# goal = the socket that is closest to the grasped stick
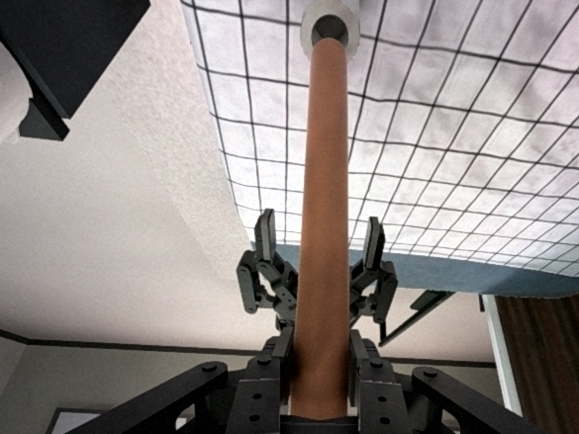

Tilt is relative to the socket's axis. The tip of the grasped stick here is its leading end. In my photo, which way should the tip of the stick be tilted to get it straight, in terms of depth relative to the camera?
Away from the camera
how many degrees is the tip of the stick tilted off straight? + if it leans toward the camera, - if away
+8°
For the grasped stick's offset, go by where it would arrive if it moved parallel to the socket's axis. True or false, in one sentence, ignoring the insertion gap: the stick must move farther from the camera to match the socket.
False, it must not move farther from the camera.
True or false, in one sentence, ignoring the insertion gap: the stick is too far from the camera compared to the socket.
True, it is too far from the camera.
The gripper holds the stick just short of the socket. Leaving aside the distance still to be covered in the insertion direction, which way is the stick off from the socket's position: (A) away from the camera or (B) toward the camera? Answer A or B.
A
